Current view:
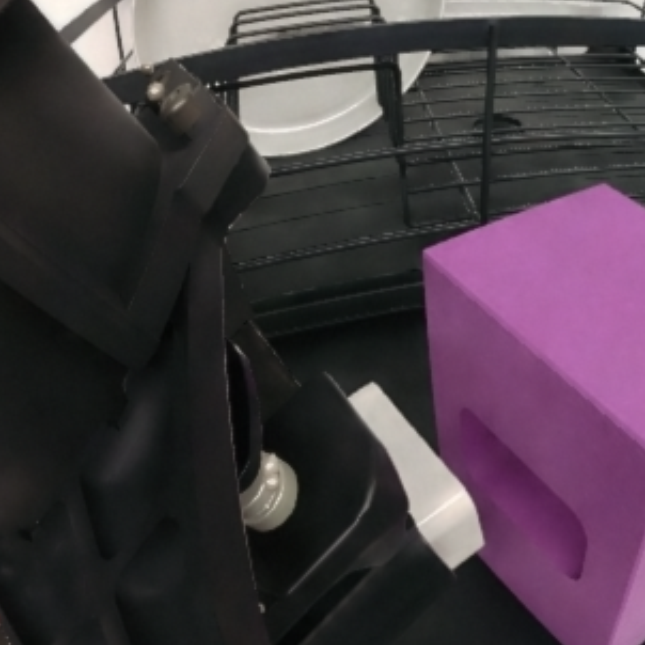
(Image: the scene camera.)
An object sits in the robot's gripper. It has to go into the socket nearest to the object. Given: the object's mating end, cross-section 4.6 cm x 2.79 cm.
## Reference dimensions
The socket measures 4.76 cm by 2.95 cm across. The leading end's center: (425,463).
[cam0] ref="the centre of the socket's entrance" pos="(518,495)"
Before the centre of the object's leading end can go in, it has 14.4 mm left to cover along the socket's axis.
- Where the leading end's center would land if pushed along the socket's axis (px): (472,435)
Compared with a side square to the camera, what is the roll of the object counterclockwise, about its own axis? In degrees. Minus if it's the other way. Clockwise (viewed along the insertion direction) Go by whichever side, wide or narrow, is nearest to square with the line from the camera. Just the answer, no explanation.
+34
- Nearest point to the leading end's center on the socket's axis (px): (472,526)
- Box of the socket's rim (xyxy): [460, 409, 587, 579]
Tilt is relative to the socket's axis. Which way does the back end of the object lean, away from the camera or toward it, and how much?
Away from the camera, 5 degrees.
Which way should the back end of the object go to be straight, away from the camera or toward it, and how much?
Toward the camera, 5 degrees.
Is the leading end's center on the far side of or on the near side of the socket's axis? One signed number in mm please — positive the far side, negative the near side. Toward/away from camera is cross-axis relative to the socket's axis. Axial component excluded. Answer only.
+5
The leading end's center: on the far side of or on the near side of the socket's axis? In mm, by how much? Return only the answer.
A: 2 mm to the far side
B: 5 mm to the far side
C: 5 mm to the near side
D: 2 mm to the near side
B
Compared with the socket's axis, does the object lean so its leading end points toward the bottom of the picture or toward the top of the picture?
Up
